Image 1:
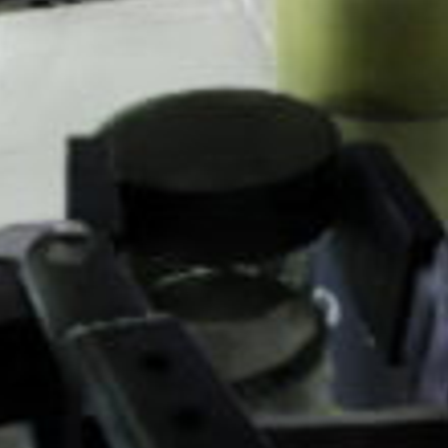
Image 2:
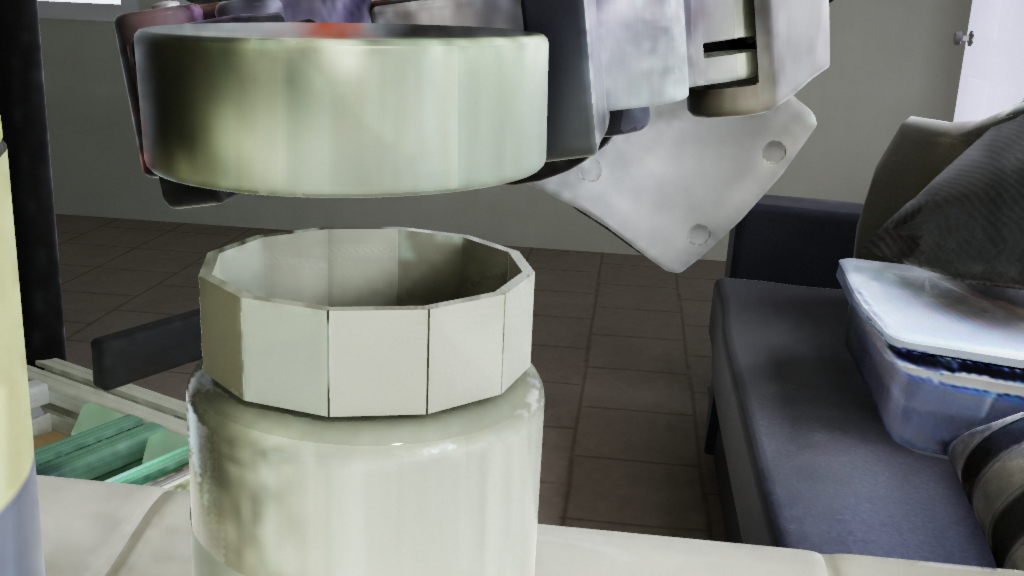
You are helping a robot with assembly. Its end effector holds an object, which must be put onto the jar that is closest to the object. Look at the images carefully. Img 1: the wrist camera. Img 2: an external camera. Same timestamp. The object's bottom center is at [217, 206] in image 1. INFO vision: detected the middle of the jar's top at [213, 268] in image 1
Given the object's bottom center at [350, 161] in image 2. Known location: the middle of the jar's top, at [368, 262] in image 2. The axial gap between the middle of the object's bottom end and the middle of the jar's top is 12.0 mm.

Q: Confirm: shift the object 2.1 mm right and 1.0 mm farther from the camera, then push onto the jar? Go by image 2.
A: Yes. It's already straight, so go ahead.
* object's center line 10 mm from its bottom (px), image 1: [214, 156]
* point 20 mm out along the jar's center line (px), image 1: [205, 171]
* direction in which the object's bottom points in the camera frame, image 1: [0.11, 0.91, 0.40]
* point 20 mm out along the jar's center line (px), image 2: [368, 88]
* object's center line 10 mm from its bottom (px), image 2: [347, 70]
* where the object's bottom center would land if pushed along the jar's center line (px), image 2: [350, 264]
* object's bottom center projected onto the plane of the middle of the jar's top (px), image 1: [221, 262]
